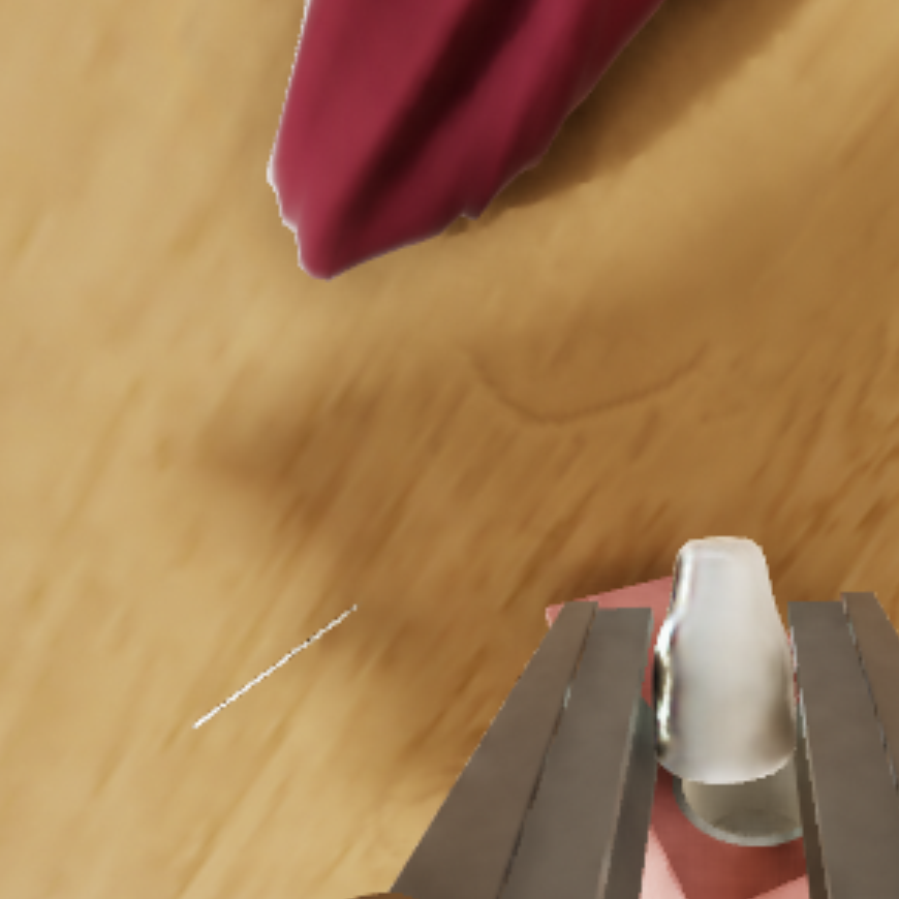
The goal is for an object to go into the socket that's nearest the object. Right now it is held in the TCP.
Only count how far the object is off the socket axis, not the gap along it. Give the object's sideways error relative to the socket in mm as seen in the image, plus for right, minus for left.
-4 mm

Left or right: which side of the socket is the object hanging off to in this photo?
left

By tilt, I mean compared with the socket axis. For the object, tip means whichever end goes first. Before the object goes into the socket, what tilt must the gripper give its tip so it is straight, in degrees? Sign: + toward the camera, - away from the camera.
-22°

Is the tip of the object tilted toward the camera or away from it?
toward

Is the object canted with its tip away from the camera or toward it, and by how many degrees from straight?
Tip toward the camera, 22°
